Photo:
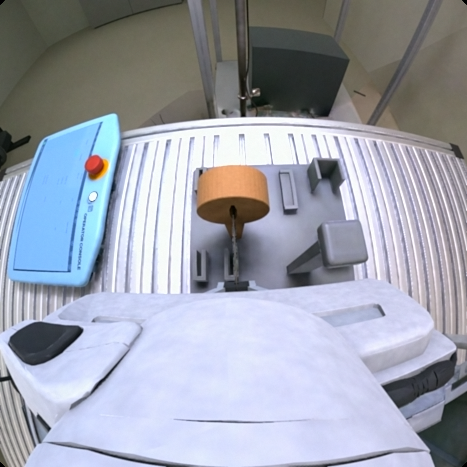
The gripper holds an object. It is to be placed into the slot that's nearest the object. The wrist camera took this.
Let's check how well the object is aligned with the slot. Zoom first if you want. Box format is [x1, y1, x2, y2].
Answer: [170, 190, 280, 300]
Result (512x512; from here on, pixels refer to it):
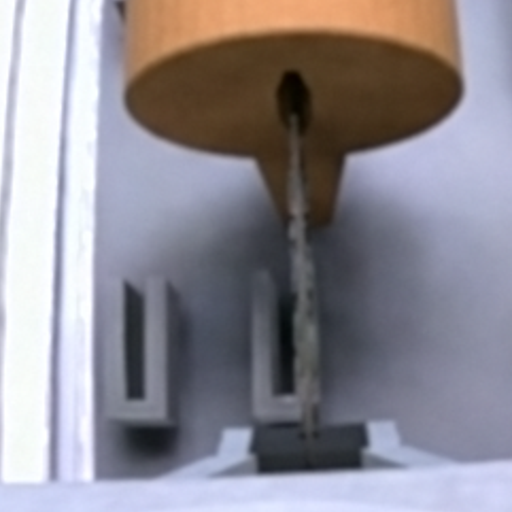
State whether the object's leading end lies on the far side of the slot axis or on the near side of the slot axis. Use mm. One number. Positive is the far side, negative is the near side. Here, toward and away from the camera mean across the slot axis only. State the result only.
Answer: 14.9
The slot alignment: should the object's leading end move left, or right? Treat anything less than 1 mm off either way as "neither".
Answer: neither
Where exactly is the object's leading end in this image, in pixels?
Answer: (296, 141)
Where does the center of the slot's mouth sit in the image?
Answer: (294, 105)
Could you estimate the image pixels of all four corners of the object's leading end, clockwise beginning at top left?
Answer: (290, 115), (296, 114), (302, 165), (296, 165)
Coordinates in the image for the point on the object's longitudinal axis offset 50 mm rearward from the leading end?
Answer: (310, 392)
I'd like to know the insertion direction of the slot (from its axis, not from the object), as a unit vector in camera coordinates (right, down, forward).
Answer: [-0.03, -0.96, 0.29]
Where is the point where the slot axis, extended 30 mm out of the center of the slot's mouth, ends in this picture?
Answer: (299, 262)
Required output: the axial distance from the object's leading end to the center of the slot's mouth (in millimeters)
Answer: 1.7 mm
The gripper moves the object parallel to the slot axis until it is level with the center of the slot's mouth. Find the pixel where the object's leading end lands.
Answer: (296, 133)
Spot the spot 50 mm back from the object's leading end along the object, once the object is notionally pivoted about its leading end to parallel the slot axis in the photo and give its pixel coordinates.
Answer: (305, 393)
